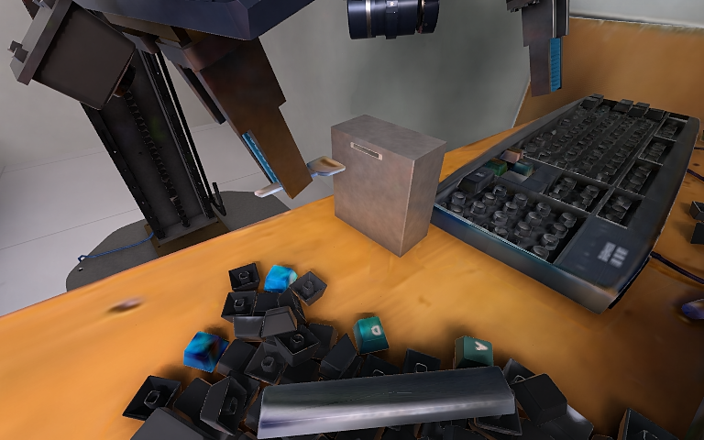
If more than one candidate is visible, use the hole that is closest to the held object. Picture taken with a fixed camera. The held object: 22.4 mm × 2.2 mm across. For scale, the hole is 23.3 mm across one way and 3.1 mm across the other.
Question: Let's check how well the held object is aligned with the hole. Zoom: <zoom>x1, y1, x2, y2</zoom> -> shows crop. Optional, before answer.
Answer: <zoom>230, 80, 410, 260</zoom>
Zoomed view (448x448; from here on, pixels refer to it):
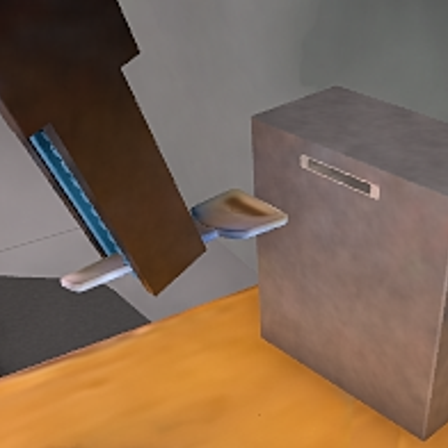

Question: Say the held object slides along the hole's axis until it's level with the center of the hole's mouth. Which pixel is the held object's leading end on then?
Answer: (311, 181)

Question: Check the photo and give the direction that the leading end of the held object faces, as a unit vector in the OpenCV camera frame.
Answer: [0.69, -0.42, 0.59]

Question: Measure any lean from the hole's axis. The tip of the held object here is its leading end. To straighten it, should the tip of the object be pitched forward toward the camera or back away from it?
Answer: The tip should be pitched forward toward the camera.

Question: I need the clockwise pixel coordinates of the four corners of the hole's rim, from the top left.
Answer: (307, 157), (371, 184), (370, 195), (307, 168)

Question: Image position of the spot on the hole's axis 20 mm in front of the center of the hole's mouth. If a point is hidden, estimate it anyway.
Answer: (285, 200)

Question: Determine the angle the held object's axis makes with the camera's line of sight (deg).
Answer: 52

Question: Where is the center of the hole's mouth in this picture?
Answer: (338, 176)

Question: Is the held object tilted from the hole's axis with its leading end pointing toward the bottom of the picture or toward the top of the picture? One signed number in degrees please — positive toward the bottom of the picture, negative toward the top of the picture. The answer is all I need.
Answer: 1

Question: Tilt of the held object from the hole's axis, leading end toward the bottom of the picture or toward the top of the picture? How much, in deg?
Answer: 1° down

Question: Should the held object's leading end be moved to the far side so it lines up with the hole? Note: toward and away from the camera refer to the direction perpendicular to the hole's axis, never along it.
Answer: No

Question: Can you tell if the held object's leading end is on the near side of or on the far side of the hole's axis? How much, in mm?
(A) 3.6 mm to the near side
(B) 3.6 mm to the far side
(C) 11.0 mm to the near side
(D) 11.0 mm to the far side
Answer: D

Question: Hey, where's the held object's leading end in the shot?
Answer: (263, 203)

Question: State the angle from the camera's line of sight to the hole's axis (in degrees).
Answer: 48

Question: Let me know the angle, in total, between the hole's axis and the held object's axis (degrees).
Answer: 2
